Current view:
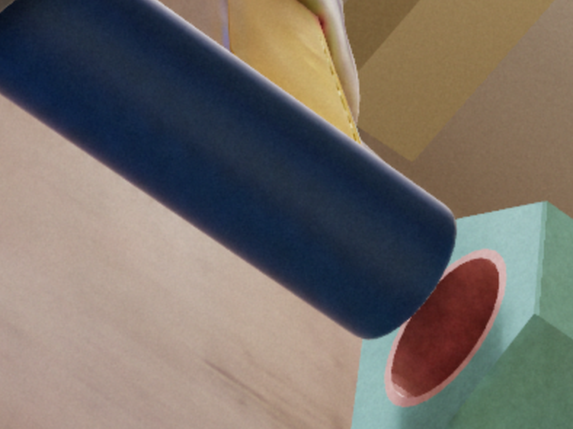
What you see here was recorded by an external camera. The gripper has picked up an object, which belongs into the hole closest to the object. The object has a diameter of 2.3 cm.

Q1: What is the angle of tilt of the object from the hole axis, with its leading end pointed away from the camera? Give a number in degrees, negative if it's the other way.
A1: 1.7

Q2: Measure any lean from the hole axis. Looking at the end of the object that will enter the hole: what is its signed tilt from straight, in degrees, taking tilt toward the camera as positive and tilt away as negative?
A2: -1.7°

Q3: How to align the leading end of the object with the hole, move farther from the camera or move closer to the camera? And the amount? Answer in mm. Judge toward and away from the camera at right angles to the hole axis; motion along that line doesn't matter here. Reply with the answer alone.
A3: 2.7 mm closer

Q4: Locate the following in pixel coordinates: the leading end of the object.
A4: (406, 275)

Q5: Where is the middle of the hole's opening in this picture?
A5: (444, 327)

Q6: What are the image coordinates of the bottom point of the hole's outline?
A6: (398, 394)

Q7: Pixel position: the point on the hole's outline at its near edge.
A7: (473, 347)

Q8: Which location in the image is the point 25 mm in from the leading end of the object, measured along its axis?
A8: (276, 184)

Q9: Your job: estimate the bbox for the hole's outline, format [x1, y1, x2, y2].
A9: [391, 257, 499, 398]

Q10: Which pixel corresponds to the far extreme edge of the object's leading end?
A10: (378, 256)

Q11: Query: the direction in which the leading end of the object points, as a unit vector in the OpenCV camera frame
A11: [0.75, 0.51, 0.43]

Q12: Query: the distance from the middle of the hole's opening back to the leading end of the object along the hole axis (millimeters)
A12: 8.5

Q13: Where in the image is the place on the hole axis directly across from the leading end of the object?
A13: (400, 297)

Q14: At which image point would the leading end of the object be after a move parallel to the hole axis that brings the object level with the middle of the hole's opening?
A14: (450, 305)
